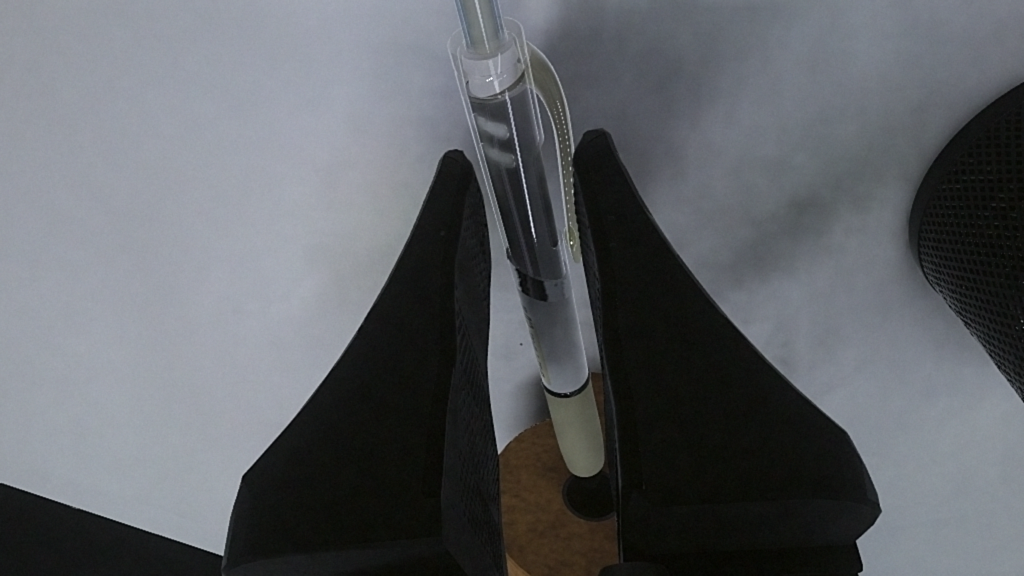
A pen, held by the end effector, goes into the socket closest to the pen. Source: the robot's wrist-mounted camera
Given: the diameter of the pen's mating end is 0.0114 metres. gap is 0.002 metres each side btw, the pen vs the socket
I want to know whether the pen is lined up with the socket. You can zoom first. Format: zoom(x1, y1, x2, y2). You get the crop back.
zoom(510, 360, 700, 550)
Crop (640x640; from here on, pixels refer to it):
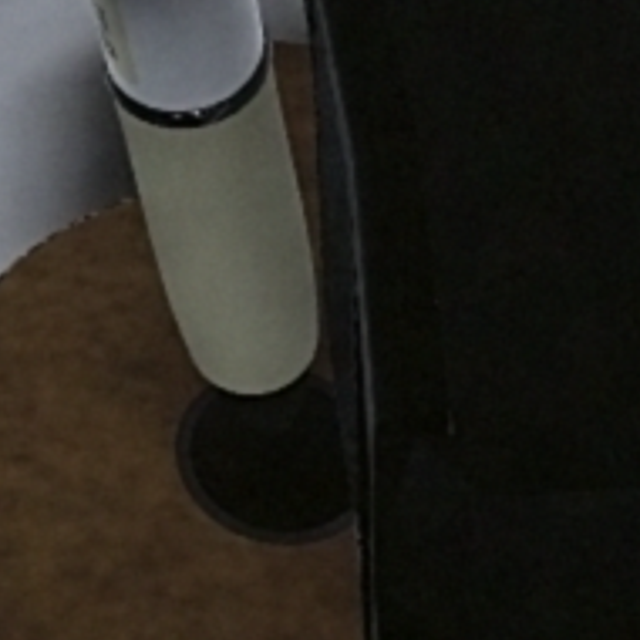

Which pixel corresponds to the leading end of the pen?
(272, 417)

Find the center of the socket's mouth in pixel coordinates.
(279, 452)

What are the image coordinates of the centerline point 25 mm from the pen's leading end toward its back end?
(237, 270)

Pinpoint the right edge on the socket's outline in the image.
(370, 465)

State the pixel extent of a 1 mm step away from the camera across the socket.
9.9

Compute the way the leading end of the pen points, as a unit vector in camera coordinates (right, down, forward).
[0.19, 0.67, 0.71]

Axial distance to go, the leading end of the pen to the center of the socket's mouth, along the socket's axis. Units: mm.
1 mm

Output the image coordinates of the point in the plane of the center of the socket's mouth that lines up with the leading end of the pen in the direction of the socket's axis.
(271, 425)

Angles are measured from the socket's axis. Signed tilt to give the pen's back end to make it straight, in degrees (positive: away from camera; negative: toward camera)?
+11°

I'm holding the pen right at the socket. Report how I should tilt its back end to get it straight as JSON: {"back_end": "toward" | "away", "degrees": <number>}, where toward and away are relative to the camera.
{"back_end": "away", "degrees": 11}

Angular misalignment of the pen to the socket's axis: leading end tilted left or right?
right

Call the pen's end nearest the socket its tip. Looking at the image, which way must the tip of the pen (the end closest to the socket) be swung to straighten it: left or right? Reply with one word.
left

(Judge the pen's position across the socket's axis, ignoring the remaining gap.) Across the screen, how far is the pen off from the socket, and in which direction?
1 mm to the left

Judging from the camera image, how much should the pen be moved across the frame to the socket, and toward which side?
1 mm toward the right

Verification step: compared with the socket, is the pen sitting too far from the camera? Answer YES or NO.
YES

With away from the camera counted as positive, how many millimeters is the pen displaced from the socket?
3 mm
